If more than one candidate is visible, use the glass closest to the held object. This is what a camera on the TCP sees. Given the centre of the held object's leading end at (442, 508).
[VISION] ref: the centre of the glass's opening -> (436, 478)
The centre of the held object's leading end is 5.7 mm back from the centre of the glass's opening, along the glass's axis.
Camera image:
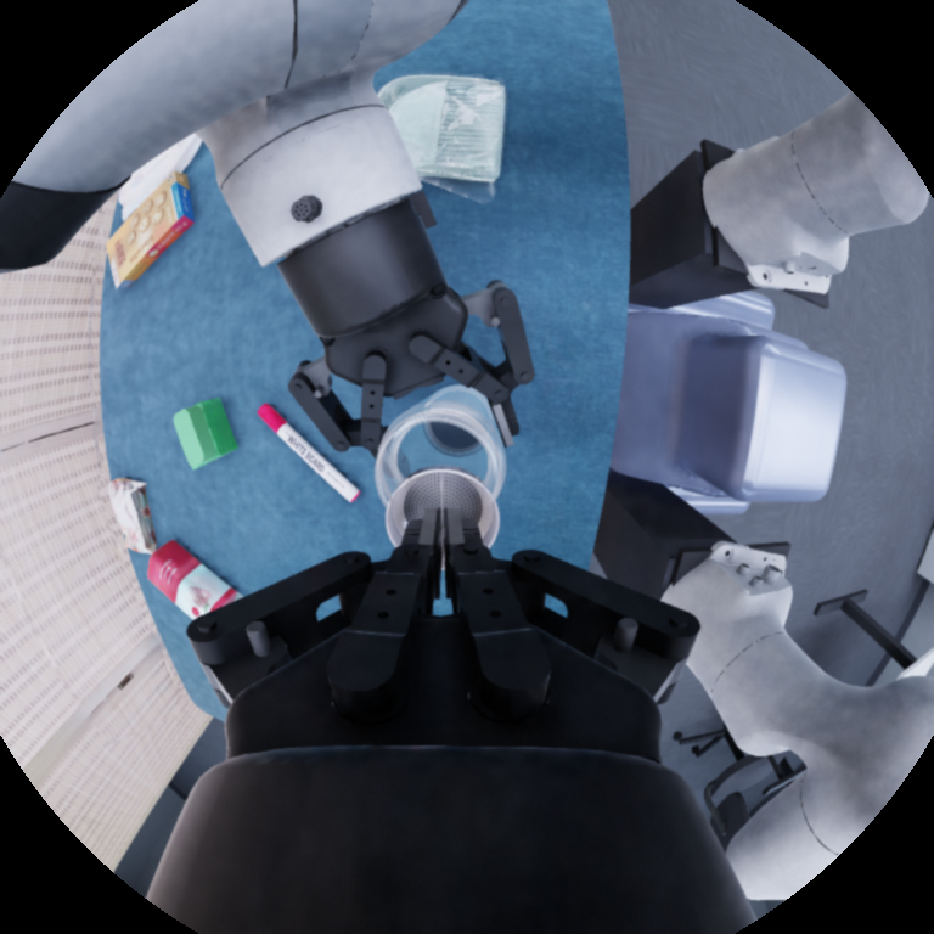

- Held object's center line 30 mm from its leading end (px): (441, 541)
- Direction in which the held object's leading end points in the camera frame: [-0.04, -0.34, 0.94]
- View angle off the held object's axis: 26°
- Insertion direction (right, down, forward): [0.04, -0.27, 0.96]
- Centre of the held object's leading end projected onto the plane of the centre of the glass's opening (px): (444, 504)
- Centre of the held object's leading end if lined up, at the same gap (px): (434, 482)

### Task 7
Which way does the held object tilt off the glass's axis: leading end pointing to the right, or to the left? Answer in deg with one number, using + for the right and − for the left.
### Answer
-6

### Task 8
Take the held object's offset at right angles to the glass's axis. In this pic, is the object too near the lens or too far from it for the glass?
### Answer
Too far
